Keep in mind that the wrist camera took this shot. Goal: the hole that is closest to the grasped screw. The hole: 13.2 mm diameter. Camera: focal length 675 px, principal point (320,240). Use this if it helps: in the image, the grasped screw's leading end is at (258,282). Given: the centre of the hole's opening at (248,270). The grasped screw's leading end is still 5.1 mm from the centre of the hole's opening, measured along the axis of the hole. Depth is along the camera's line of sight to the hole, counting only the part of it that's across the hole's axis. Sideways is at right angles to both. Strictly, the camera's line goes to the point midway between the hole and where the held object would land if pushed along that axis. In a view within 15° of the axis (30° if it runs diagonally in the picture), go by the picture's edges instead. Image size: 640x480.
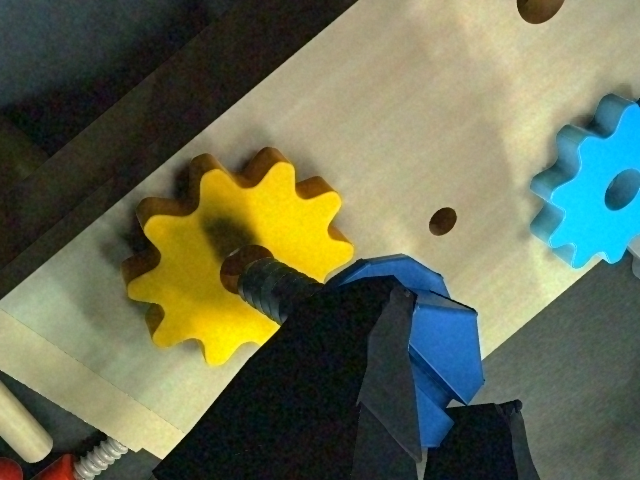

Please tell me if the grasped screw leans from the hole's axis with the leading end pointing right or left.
Left
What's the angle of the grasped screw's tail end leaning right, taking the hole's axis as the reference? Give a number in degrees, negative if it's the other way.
14
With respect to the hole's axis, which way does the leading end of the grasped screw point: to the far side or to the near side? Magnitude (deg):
9 degrees to the far side
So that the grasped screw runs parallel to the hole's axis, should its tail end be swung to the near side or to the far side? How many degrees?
9 degrees to the far side
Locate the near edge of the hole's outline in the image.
(235,250)
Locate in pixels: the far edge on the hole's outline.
(260,289)
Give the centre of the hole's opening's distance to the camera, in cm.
15.7 cm
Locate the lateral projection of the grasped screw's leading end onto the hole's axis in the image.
(255,282)
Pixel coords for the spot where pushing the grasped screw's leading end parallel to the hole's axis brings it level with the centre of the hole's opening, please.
(250,270)
